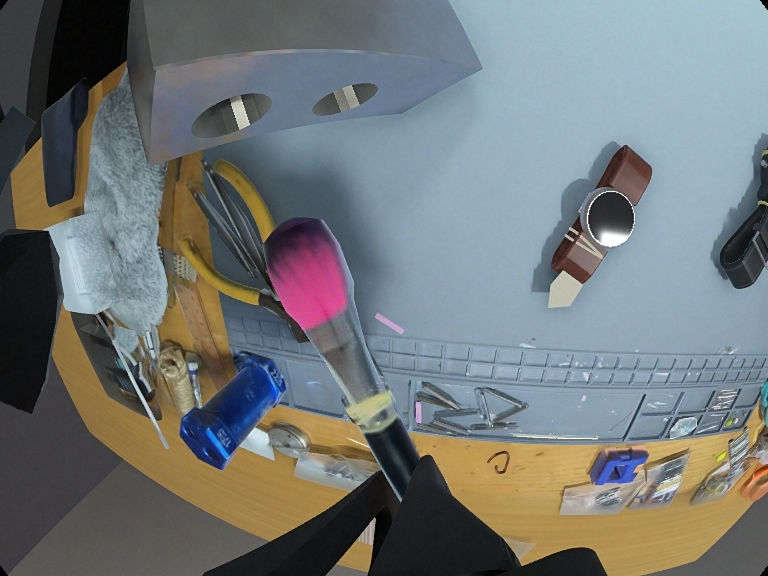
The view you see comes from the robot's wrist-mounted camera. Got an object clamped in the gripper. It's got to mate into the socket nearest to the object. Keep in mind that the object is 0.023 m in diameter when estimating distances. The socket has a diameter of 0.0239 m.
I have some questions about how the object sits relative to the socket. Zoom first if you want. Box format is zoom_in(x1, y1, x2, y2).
zoom_in(50, 20, 490, 460)
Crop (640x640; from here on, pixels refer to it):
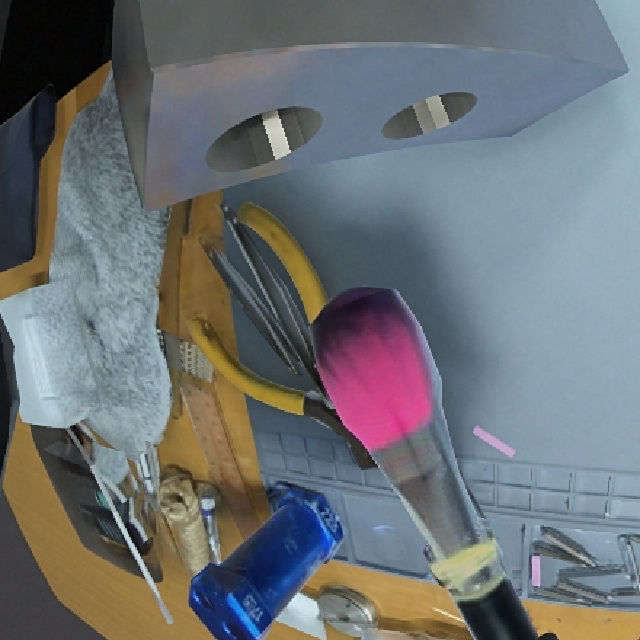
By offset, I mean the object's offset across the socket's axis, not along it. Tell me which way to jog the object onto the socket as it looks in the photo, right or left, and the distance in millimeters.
Left, 4.8 millimeters
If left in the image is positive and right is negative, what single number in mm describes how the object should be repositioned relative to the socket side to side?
+4.8 mm
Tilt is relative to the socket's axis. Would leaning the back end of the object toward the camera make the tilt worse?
Yes
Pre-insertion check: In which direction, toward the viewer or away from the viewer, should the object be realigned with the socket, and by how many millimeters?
Toward the viewer, 9.9 mm
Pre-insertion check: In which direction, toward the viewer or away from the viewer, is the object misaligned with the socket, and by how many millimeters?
Away from the viewer, 9.9 mm
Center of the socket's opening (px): [264, 141]
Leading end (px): [346, 293]
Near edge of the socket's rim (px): [254, 115]
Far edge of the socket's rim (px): [273, 161]
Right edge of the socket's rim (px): [324, 119]
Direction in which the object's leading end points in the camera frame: [-0.39, -0.91, -0.10]
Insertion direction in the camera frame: [-0.35, -0.91, -0.23]
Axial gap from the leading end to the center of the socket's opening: 3.39 cm
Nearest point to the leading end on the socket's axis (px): [322, 300]
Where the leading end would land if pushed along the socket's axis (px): [292, 149]
